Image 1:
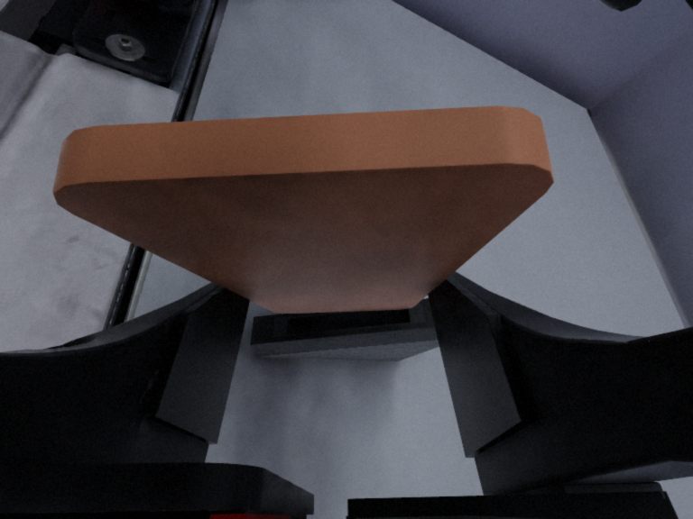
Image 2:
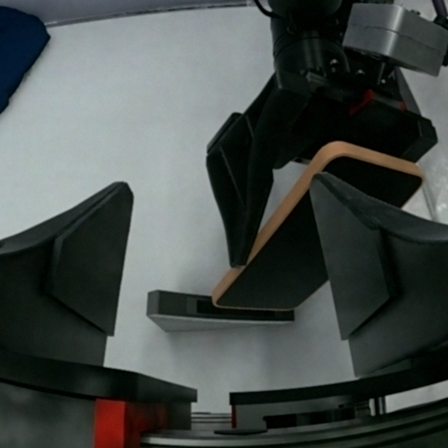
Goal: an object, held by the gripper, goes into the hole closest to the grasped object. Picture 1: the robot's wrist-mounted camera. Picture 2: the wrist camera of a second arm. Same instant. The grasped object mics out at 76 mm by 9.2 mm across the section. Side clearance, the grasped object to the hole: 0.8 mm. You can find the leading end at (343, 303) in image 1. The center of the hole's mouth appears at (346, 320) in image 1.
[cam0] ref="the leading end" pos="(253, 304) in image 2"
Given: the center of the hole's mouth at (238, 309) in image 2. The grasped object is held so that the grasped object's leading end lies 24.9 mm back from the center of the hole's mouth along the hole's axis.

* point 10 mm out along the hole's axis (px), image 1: (344, 313)
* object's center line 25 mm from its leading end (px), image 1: (341, 297)
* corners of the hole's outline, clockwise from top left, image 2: (197, 299), (274, 305), (274, 316), (196, 312)
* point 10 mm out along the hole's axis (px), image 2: (245, 308)
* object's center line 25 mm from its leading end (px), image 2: (268, 289)
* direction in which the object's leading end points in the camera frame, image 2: [-0.38, 0.75, 0.54]
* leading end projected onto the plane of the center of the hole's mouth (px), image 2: (236, 307)
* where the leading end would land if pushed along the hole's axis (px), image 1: (350, 322)
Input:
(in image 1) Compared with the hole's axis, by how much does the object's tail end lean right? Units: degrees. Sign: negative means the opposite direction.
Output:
0
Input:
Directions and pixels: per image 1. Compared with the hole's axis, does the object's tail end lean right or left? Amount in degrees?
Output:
0 degrees
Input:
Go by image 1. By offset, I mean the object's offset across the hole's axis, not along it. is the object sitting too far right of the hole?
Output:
yes
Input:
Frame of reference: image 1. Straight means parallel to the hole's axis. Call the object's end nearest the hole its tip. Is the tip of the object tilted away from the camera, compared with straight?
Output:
Yes
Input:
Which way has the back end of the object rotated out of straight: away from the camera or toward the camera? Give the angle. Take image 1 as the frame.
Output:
Toward the camera, 21°
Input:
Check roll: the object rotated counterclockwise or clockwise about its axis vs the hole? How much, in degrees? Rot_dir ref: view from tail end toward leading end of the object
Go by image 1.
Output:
2 degrees clockwise
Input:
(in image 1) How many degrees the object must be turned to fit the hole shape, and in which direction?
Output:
2° counterclockwise
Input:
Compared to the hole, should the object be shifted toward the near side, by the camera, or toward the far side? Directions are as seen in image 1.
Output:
Toward the far side, 1.9 mm.
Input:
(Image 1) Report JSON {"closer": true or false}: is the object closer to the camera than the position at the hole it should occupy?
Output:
{"closer": true}
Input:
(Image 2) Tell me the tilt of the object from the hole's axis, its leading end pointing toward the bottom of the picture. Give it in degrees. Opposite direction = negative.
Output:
21
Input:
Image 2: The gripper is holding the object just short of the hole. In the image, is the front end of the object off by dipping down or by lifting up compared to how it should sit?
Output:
down
